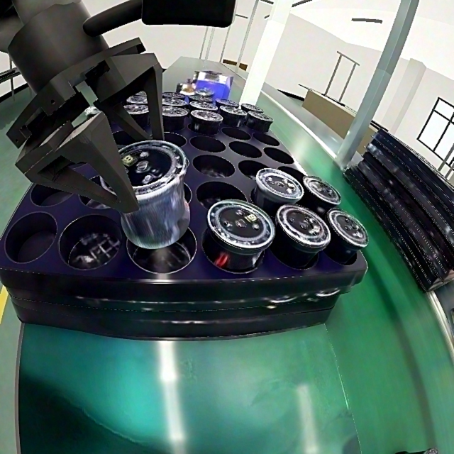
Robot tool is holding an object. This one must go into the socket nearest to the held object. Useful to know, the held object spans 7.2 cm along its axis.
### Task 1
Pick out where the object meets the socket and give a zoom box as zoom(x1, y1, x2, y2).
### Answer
zoom(70, 120, 240, 290)
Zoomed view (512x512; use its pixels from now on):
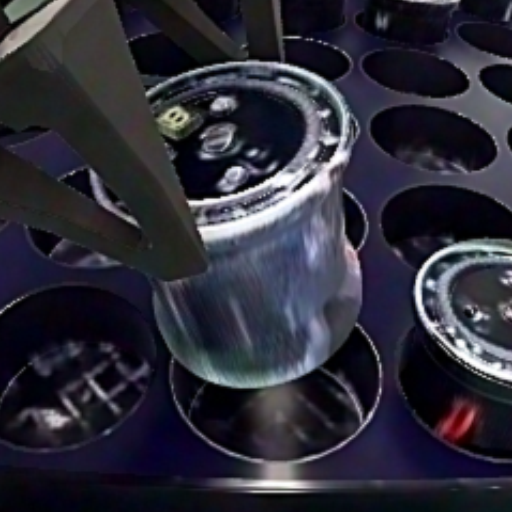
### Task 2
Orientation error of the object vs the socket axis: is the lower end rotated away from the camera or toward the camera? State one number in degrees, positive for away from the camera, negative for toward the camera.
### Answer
+7
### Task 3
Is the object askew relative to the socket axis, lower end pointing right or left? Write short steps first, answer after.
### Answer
Lower end at (260,300)
50 mm back along its center line: (231,193)
If it were straight, that would be at (264,179)
The difference has a component of 31.1 px left
At about 3.41 px/mm, that's 31.1 / 3.41 = 9.1 mm
Its back end leans asin(9.1 / 50) = 10° that way, so its lower end points right
Answer: right
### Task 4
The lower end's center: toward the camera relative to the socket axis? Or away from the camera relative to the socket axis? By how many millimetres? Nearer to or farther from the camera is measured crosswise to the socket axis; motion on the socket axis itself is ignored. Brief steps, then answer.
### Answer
Lower end at (260,300), socket at (275,369)
Gap along the axis ≈ 17.8 mm
Pushed straight in, it lands at (259,335)
Its miss has a component of 33.6 px away from the camera
Scale that way ≈ 2.15 px/mm
Offset = 33.6 / 2.15 = 15.6 mm
Answer: 15.6 mm away
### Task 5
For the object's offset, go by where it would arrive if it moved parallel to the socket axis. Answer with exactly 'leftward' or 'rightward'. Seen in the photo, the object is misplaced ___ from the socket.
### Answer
leftward
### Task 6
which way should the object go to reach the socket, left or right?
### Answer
right
